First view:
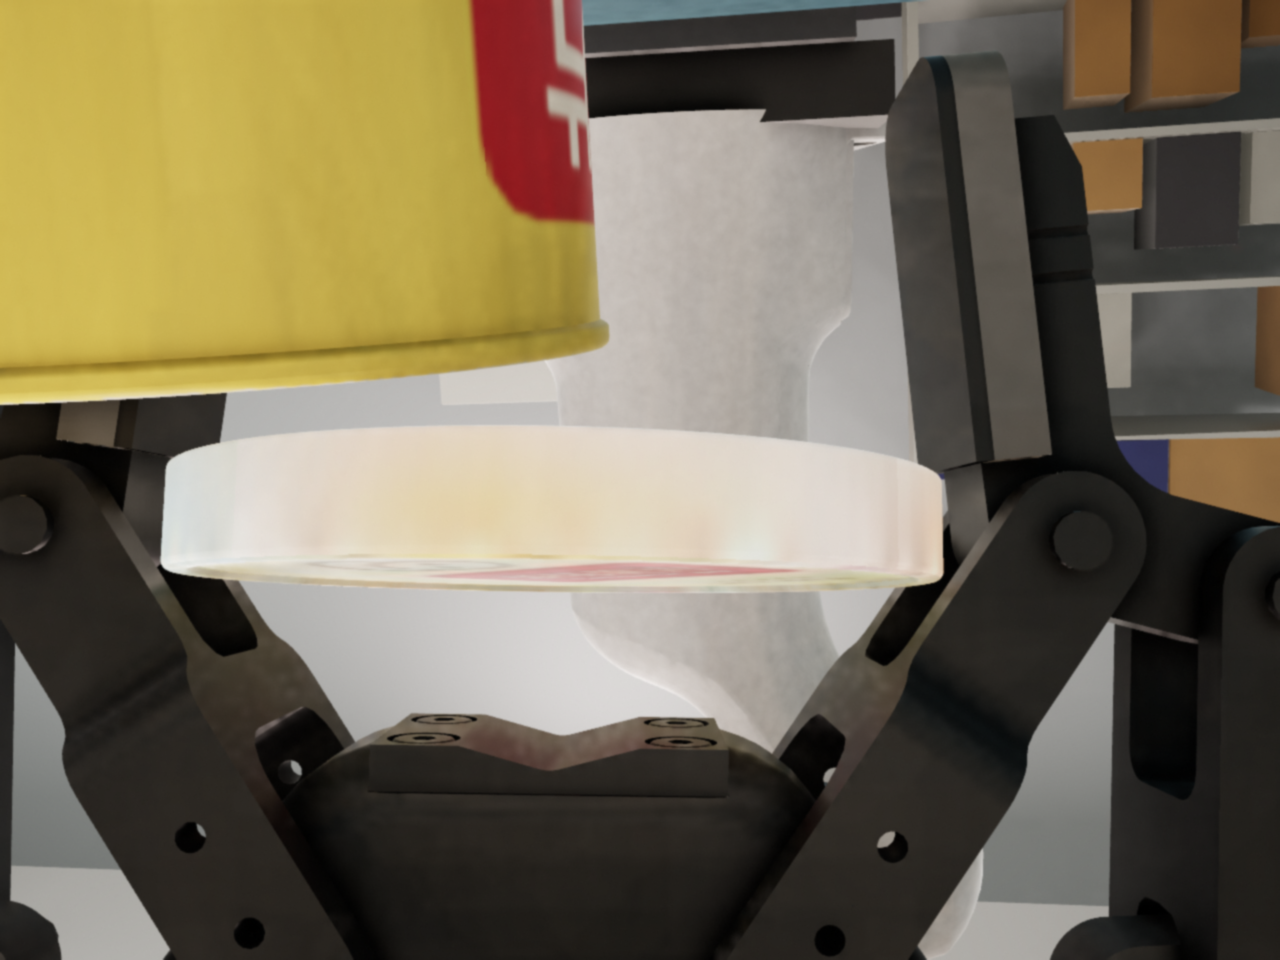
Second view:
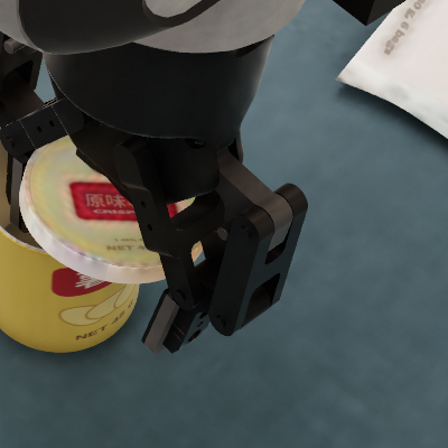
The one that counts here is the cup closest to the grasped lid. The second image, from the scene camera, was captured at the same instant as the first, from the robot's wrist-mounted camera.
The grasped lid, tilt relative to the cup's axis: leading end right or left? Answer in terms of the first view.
right

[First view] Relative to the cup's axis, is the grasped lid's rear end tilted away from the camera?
no
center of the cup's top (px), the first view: (249, 364)
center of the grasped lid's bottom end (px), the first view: (561, 486)
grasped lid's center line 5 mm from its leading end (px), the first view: (560, 538)
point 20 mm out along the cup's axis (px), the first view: (270, 574)
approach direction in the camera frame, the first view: [-0.05, -0.99, -0.16]
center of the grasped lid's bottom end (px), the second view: (114, 210)
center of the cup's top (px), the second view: (64, 176)
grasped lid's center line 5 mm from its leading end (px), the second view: (117, 201)
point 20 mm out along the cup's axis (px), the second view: (65, 149)
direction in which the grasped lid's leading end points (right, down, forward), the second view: [-0.18, 0.69, 0.71]
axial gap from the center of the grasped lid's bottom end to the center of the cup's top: 13.2 mm
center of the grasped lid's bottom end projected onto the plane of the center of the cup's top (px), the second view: (112, 227)
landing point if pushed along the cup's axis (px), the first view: (552, 347)

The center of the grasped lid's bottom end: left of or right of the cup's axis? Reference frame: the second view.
right

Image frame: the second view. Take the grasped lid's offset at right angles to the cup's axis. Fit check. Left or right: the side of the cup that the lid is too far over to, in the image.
Right

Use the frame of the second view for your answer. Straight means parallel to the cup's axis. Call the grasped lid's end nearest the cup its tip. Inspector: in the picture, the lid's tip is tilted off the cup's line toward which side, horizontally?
Left

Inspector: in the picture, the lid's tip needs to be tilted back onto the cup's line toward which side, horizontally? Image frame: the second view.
Right
